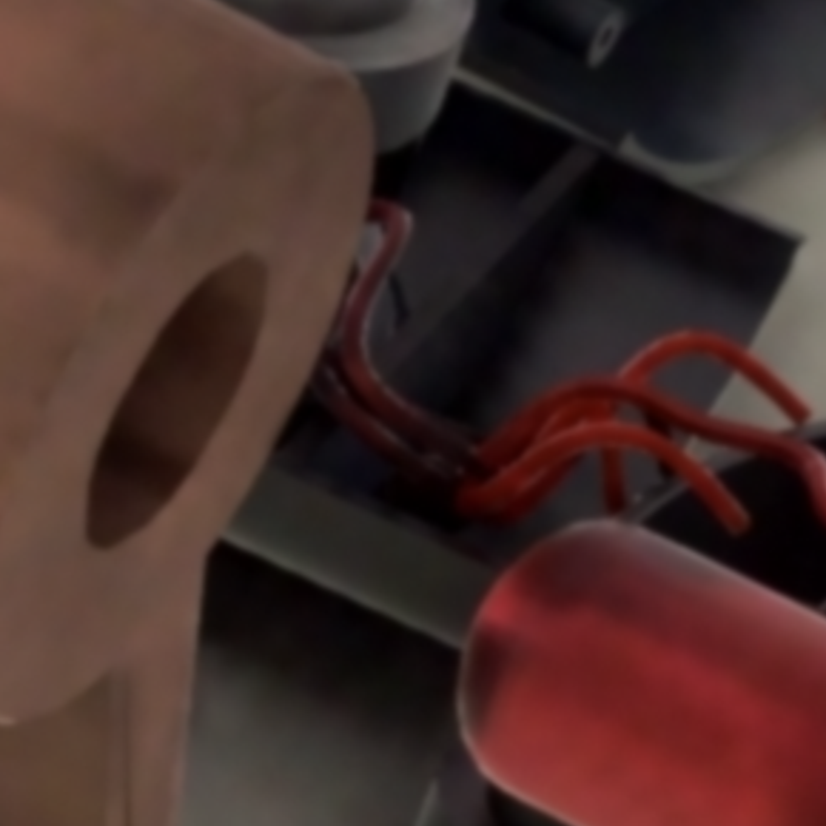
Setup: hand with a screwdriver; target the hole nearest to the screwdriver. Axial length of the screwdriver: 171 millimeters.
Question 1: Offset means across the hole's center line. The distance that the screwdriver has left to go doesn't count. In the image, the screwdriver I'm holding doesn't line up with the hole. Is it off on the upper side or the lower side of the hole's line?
lower

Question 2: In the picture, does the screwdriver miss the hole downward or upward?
It misses downward in the picture.

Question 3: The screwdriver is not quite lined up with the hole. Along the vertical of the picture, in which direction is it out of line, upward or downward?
Downward
